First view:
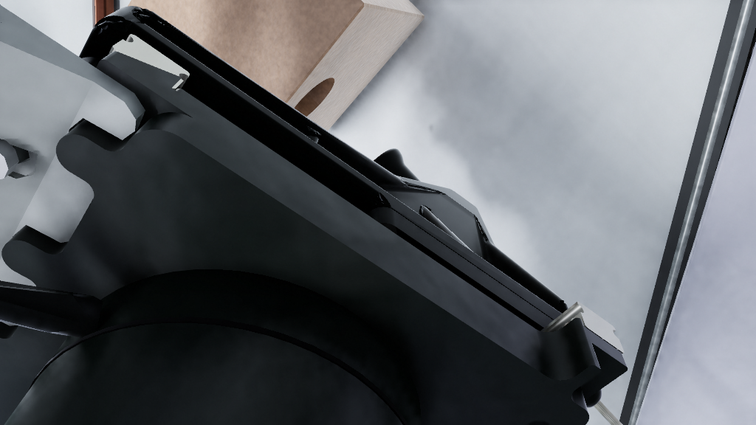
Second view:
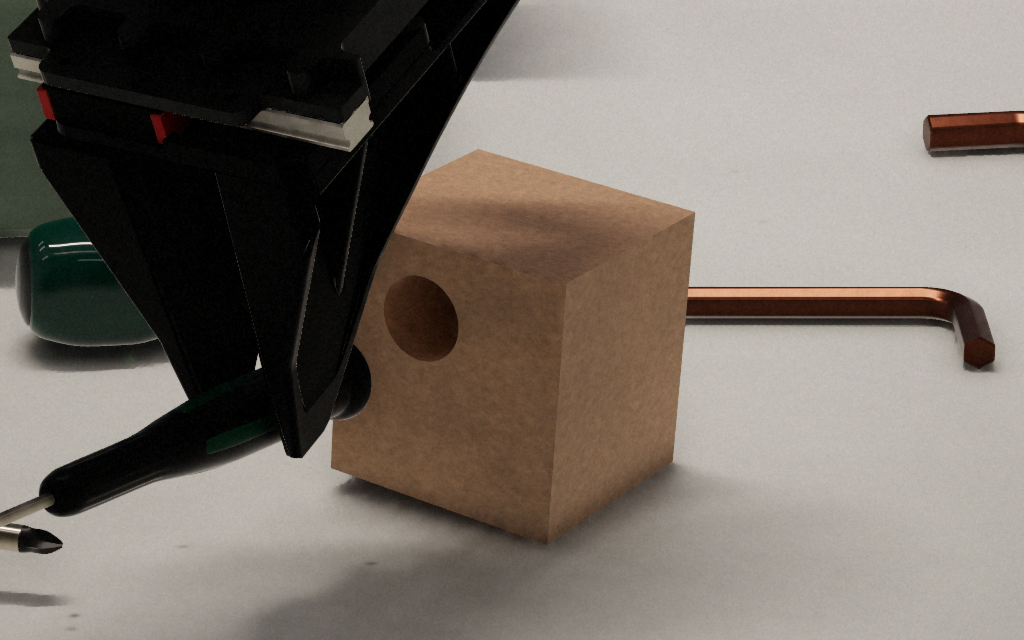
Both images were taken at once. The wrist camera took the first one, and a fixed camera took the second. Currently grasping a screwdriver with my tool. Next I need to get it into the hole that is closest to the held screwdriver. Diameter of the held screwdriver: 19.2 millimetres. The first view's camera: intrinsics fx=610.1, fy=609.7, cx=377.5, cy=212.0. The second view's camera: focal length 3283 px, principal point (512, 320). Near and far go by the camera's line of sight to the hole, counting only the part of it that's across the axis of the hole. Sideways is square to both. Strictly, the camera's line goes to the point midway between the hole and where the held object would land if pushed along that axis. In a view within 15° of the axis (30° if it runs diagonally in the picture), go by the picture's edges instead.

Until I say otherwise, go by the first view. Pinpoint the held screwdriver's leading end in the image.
(372, 166)
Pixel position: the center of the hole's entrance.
(311, 101)
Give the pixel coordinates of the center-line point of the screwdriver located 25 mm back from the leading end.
(426, 223)
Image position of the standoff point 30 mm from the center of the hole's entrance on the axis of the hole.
(378, 170)
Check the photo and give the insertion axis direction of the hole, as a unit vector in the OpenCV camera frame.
[-0.70, -0.71, 0.05]
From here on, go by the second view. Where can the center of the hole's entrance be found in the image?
(420, 318)
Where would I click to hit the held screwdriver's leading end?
(339, 374)
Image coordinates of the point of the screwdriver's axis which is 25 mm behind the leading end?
(272, 403)
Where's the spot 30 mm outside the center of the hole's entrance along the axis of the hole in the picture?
(342, 360)
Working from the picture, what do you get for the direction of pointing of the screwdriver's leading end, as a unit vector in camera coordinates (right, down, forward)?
[0.53, -0.23, 0.81]
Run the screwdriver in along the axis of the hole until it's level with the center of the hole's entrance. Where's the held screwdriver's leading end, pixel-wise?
(411, 336)
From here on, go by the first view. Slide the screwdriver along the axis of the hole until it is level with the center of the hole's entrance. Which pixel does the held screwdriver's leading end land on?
(313, 106)
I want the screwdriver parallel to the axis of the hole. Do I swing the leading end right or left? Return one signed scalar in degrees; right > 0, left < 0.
-1
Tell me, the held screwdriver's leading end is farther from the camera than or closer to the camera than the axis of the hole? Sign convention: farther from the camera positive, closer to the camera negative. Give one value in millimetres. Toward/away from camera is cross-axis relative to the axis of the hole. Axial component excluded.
5.6
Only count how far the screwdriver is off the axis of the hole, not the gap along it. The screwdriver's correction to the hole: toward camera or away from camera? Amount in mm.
Toward camera, 5.6 mm.
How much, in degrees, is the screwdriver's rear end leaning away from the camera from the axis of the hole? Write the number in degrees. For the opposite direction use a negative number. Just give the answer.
-4
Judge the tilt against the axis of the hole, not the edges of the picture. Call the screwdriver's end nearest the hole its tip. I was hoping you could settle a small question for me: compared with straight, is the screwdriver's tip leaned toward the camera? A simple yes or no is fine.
No
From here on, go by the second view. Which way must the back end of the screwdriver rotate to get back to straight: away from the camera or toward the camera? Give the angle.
Away from the camera, 3°
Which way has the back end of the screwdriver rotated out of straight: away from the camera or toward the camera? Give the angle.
Toward the camera, 3°
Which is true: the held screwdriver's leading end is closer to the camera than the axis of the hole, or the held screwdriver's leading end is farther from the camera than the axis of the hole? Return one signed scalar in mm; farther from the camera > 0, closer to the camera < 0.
5.0
